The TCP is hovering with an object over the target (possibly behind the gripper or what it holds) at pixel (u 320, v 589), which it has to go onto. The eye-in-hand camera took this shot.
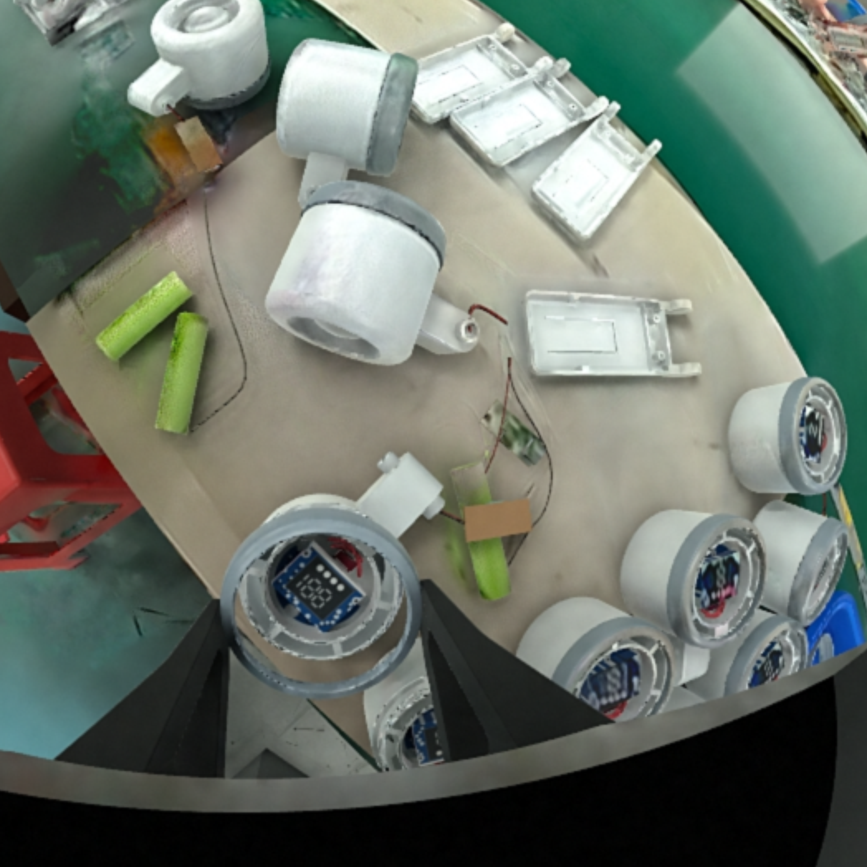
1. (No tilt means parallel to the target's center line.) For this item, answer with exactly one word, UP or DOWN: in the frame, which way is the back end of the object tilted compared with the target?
DOWN
